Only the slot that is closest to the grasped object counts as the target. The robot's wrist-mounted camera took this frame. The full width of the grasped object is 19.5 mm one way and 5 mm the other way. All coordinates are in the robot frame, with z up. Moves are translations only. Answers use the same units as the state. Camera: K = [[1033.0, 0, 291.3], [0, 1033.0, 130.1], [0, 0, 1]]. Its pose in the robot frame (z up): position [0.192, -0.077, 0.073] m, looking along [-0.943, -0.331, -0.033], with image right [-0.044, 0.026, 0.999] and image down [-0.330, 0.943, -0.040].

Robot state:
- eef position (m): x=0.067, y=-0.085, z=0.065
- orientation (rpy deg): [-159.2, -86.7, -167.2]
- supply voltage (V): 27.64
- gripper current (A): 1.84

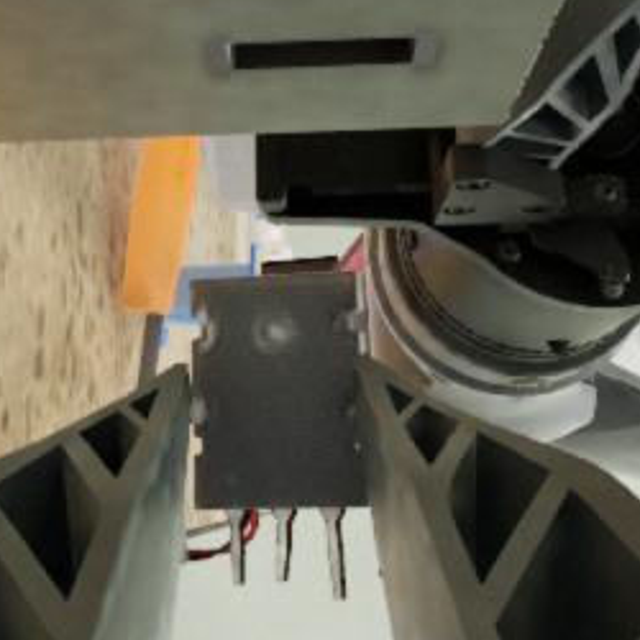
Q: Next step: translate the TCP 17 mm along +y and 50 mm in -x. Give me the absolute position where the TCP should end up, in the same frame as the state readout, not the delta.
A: x=0.017, y=-0.068, z=0.065
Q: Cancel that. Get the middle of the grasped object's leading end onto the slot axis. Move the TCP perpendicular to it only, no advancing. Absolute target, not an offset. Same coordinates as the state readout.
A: x=0.073, y=-0.085, z=0.071
